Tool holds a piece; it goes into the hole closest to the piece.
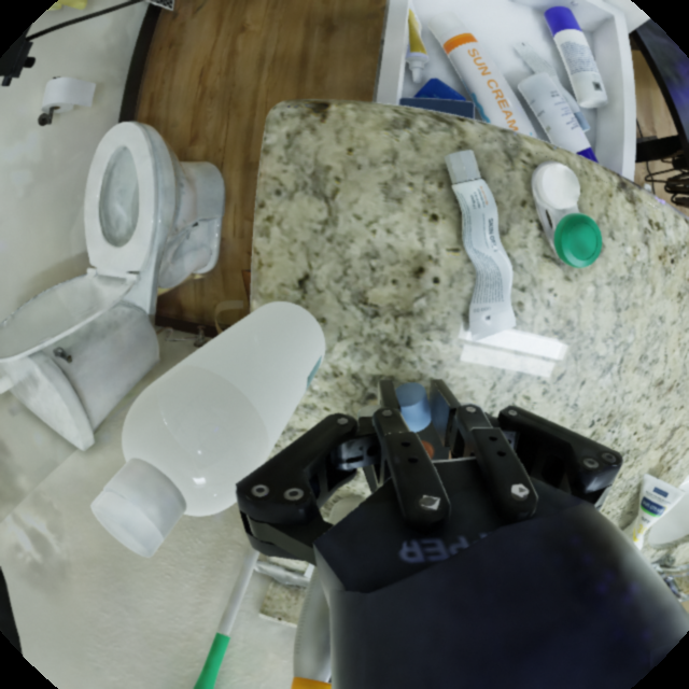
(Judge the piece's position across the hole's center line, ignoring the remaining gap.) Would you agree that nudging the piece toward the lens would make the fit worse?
No

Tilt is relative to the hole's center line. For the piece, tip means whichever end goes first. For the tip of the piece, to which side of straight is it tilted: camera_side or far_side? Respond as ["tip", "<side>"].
["tip", "far_side"]

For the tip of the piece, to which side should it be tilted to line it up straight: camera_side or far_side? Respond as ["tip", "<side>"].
["tip", "camera_side"]

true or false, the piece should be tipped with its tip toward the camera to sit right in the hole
true

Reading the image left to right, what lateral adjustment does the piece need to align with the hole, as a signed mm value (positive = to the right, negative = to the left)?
-4.5 mm

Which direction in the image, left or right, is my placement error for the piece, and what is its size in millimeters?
Right, 4.5 mm

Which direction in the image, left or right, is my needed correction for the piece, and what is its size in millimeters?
Left, 4.5 mm
